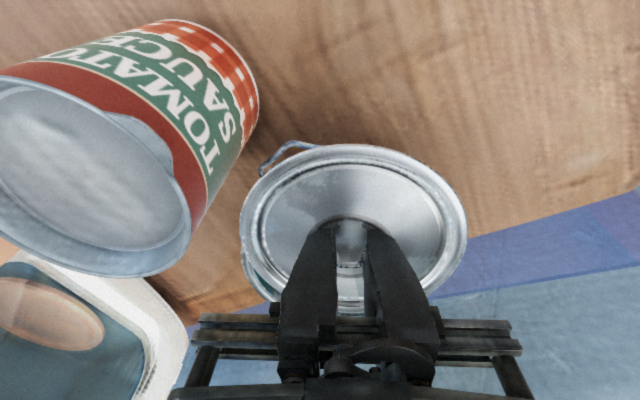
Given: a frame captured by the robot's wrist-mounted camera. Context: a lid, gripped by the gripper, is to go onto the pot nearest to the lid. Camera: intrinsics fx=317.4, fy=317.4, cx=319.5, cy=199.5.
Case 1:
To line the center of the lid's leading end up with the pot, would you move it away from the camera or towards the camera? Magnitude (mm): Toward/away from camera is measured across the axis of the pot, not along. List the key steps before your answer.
Leading end at (349, 242), pot at (339, 271)
Gap along the axis ≈ 2.0 mm
Pushed straight on, it lands at (349, 239)
Its miss has a component of 32.3 px towards the camera
Scale that way ≈ 1.44 px/mm
Offset = 32.3 / 1.44 = 22.4 mm
So: 22.4 mm away
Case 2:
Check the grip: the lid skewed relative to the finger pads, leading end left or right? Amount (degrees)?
2° right
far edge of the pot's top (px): (338, 327)
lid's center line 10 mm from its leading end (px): (349, 258)
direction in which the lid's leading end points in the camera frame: [0.09, -0.59, 0.80]
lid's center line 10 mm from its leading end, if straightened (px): (349, 258)
